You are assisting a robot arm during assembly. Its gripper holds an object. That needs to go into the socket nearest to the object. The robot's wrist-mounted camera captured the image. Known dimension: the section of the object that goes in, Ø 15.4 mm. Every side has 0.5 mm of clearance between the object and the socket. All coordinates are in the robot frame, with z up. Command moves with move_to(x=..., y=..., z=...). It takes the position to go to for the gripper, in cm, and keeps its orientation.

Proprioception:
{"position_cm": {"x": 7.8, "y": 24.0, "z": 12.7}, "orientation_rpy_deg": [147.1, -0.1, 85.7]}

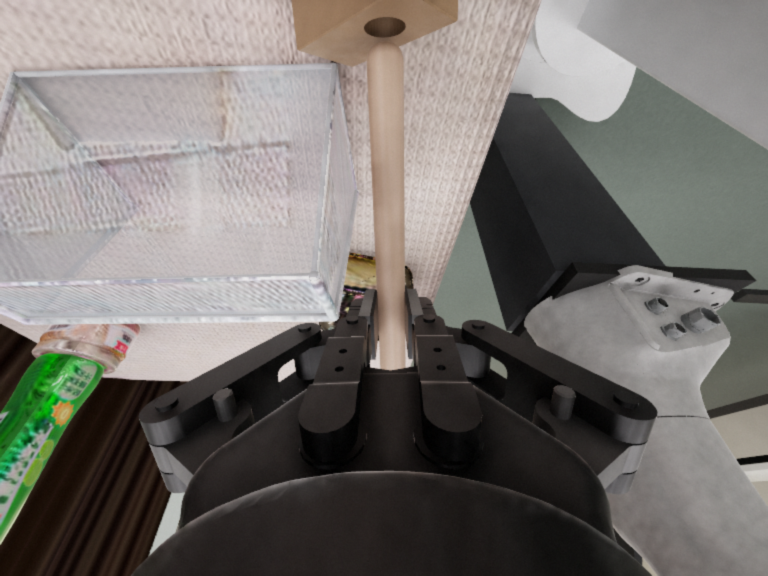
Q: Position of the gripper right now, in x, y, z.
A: {"x": 7.8, "y": 24.0, "z": 12.7}
